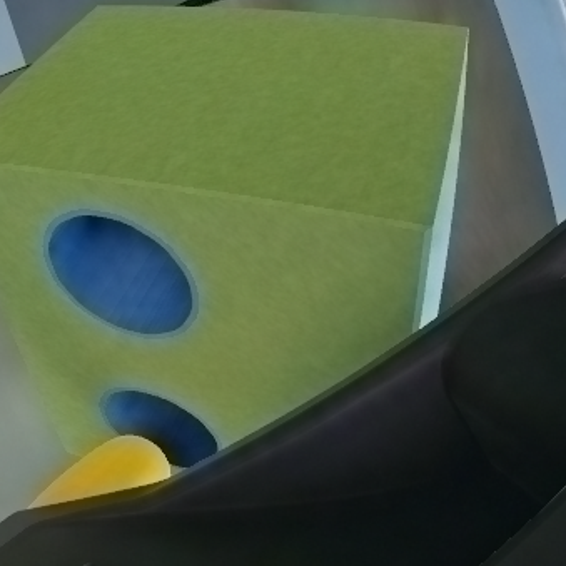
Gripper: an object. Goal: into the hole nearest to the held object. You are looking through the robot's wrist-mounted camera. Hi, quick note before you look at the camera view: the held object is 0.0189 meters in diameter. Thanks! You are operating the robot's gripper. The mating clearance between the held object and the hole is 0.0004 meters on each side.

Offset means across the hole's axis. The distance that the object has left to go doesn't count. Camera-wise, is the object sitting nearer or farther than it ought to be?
farther
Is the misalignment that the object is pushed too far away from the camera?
Yes
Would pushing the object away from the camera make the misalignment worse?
Yes
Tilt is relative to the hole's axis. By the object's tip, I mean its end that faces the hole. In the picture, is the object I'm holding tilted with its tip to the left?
No
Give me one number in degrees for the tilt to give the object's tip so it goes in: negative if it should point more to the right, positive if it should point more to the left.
+7.0°
